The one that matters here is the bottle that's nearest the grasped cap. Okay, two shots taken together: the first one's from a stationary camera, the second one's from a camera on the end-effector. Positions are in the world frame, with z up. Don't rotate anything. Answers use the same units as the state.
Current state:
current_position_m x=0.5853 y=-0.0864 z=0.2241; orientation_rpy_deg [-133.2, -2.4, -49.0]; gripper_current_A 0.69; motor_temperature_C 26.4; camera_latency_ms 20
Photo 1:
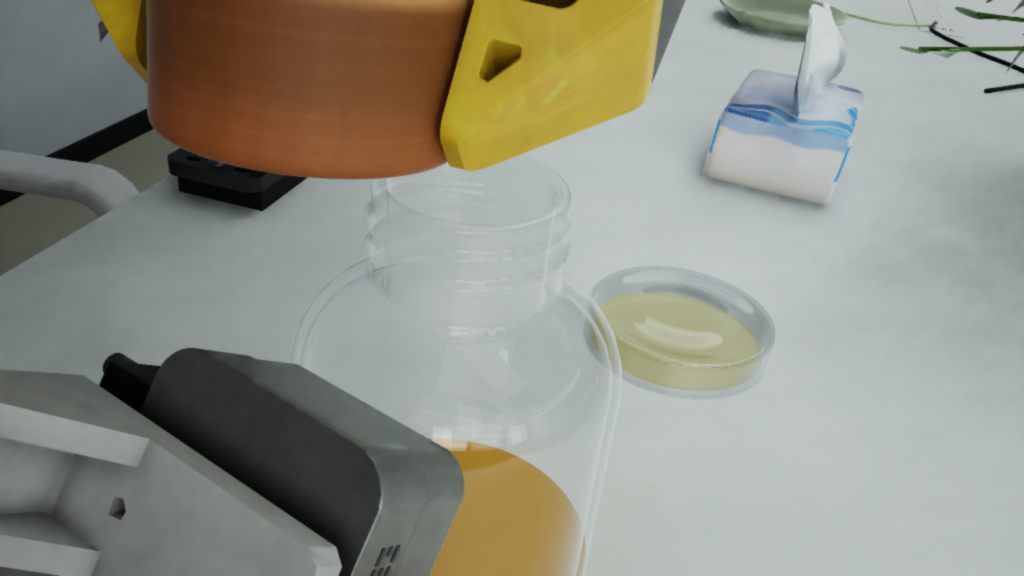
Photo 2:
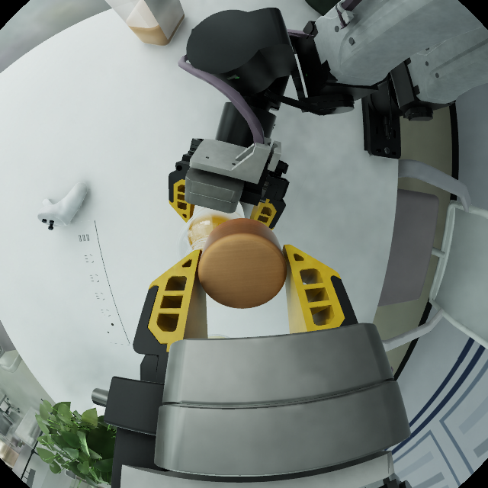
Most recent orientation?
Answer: [-133.2, -2.4, -49.0]
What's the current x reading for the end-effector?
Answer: 0.5853
